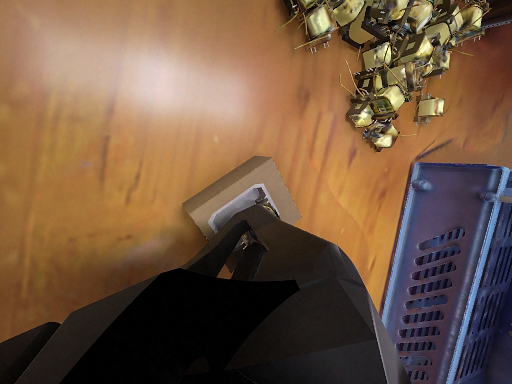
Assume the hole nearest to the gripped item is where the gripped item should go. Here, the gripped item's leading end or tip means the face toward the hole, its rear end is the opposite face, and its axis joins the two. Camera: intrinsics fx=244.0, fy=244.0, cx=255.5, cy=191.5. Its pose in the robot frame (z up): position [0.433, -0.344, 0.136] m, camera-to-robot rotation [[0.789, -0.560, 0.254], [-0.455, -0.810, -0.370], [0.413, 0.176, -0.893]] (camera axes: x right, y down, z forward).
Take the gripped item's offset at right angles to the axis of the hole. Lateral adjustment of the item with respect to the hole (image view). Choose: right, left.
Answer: Left

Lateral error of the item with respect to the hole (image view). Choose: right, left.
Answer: Right

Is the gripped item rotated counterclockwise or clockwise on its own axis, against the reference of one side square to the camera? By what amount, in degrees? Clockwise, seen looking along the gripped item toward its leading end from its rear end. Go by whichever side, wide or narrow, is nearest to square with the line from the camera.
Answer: Clockwise, 34.6 degrees

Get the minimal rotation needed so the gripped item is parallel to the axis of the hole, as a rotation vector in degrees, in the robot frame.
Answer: [0, -10, 0]

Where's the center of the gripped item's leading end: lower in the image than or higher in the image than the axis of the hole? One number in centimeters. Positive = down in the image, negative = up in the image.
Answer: 0.07

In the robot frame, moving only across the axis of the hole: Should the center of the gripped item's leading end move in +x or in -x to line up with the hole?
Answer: -x

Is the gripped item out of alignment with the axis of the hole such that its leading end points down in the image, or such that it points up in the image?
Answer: Down

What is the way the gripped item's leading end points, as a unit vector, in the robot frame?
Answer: [-0.17, -0.01, -0.99]
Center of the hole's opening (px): (246,217)
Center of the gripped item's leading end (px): (253,221)
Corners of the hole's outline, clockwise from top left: (210,218), (259,184), (277,216), (232,251)
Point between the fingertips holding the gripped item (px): (256,223)
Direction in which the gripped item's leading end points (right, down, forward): [-0.54, -0.07, 0.84]
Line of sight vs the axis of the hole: 27.6 degrees
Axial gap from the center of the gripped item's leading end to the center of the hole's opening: 0.49 cm
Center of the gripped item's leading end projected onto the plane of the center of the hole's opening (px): (249,218)
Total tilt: 9.7 degrees
